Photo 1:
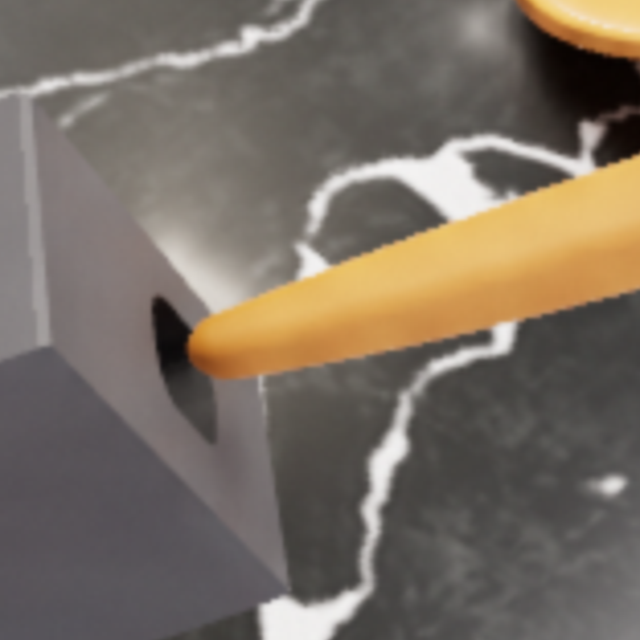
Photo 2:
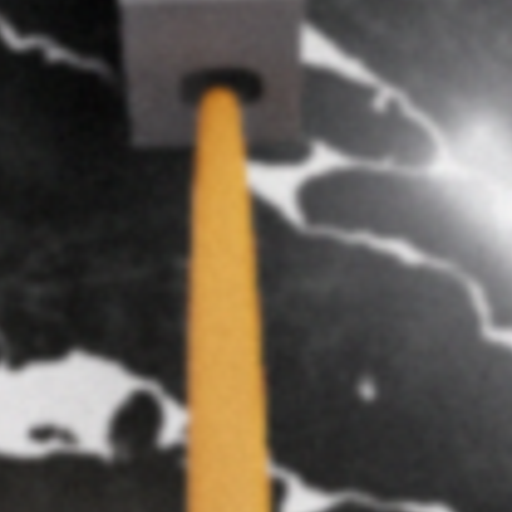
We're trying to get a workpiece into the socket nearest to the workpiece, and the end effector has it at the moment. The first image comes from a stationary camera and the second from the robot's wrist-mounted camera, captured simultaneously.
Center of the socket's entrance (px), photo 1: (186, 370)
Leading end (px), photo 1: (189, 356)
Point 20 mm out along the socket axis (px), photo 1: (474, 267)
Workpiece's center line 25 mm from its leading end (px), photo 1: (562, 243)
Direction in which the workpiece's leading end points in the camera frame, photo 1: [-0.96, 0.29, 0.02]
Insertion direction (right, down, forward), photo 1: [-0.94, 0.33, 0.07]
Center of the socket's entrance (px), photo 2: (221, 89)
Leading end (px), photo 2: (218, 89)
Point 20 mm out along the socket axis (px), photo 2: (226, 244)
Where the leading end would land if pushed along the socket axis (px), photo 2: (218, 82)
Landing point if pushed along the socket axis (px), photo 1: (176, 361)
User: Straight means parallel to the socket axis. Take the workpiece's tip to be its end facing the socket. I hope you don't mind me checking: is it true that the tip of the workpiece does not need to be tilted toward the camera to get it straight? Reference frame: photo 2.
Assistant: Yes
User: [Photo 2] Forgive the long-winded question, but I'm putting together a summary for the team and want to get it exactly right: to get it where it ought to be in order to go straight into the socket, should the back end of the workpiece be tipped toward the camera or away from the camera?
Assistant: Toward
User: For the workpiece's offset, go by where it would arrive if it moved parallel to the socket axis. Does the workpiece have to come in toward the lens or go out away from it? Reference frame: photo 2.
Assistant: out
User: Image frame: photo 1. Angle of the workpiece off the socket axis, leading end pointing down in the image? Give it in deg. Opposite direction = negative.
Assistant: -3
